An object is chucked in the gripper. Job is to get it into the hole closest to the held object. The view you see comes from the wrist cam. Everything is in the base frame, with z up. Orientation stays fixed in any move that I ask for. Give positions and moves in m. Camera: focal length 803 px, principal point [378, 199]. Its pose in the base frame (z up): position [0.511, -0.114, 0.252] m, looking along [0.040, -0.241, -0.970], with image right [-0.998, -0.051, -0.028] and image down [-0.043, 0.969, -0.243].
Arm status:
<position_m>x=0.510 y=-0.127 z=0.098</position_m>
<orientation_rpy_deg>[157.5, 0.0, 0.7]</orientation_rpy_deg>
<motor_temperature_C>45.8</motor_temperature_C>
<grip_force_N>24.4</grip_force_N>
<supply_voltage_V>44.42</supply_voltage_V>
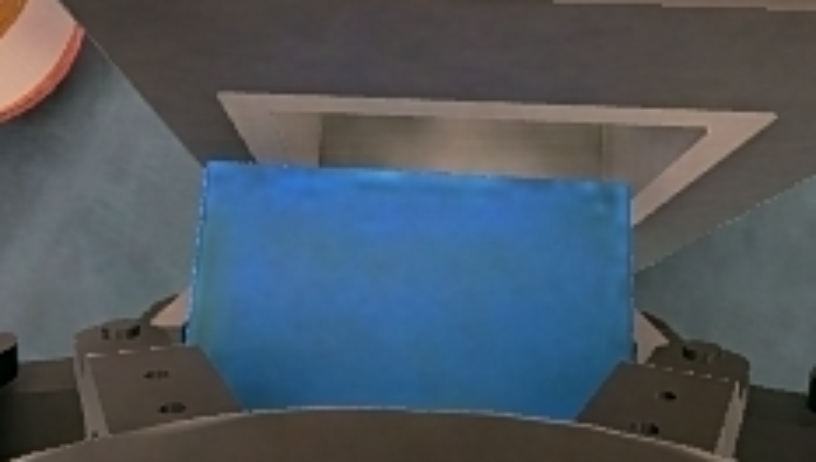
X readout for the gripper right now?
0.510 m
